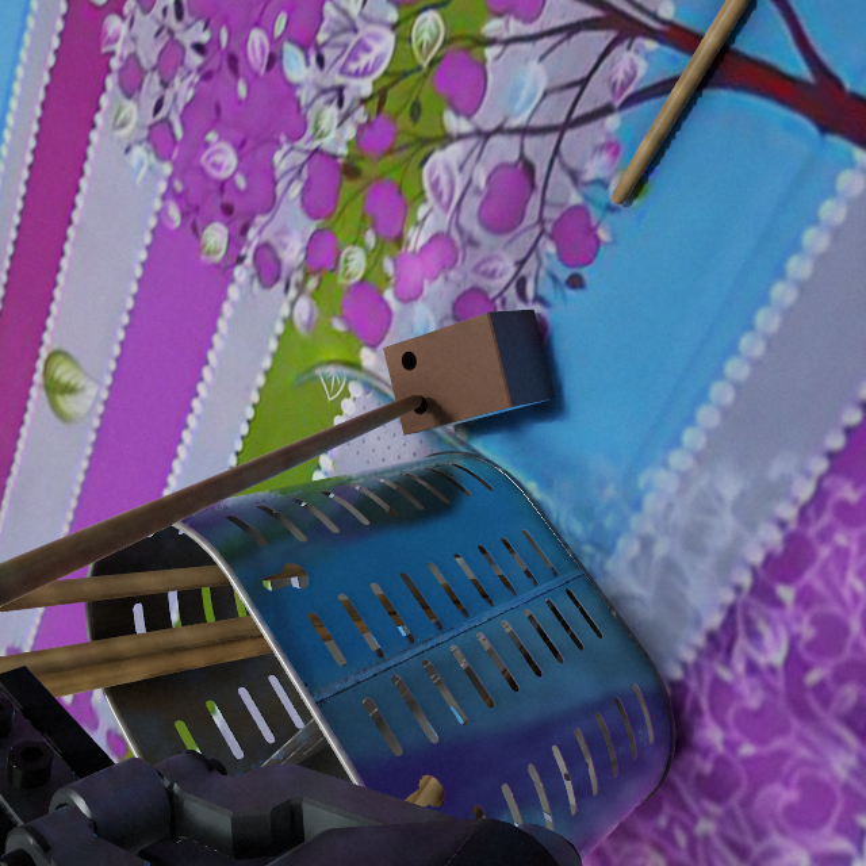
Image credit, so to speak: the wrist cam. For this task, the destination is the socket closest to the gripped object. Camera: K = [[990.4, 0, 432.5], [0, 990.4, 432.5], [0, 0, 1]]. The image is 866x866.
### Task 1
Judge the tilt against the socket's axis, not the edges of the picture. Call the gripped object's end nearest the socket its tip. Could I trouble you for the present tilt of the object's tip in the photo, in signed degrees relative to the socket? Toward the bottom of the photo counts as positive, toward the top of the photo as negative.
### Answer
-7°
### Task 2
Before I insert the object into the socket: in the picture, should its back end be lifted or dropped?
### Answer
Lifted
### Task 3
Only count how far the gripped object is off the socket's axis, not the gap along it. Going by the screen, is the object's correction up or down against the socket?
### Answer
The correction is down on the screen.
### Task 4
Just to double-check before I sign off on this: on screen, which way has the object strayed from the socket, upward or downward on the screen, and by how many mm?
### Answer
Upward, 2 mm
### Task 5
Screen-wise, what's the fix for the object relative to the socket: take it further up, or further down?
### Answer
Take it further down on the screen.
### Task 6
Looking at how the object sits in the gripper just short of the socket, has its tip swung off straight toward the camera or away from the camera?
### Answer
Its tip has swung 11° away from the camera.
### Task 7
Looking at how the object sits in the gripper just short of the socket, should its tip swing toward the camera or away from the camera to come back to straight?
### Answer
Its tip should swing 11° toward the camera.
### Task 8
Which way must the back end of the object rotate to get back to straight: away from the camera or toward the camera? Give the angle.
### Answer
Away from the camera, 11°
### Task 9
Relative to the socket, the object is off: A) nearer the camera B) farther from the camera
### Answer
A
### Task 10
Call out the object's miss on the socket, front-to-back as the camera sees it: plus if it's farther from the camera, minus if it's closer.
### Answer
-2 mm
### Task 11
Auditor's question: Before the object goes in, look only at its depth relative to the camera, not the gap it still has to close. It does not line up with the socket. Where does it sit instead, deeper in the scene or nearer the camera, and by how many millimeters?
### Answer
Nearer the camera, 2 mm
